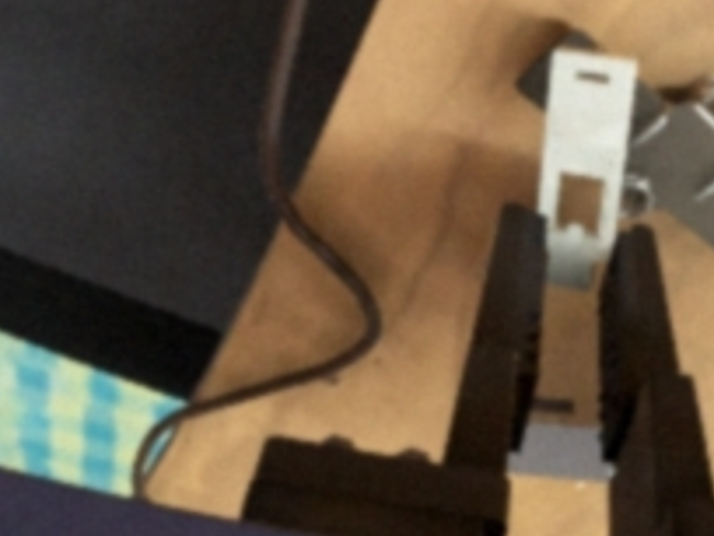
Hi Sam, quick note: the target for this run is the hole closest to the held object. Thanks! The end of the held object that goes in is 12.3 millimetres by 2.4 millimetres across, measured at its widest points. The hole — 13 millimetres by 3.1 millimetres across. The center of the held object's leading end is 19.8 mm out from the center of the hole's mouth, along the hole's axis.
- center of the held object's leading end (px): [569, 285]
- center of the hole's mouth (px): [536, 403]
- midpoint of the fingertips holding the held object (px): [569, 255]
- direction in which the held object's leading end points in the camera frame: [-0.09, 0.88, 0.46]
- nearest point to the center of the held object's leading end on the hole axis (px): [547, 325]
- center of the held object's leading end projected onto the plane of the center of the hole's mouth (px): [556, 364]
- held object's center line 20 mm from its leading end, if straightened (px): [584, 190]
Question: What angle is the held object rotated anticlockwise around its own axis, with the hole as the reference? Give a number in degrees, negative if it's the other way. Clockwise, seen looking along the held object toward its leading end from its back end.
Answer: -12.1
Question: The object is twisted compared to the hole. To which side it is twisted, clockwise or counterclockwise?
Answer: Clockwise
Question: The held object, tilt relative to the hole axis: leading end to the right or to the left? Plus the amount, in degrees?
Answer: 2.1° right
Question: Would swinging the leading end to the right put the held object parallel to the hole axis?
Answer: no
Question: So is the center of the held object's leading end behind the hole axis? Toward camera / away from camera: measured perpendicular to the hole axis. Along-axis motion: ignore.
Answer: yes
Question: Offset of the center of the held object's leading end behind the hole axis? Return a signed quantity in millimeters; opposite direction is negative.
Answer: 10
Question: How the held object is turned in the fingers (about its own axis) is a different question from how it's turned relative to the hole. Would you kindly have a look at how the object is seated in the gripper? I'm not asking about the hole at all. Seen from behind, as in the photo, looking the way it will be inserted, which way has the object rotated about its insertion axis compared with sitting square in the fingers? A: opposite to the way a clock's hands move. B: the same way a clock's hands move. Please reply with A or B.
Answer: B
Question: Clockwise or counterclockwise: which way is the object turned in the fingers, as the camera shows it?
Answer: clockwise
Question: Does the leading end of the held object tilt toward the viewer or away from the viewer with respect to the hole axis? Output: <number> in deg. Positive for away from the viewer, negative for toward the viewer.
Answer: -14.4
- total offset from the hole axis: 10 mm
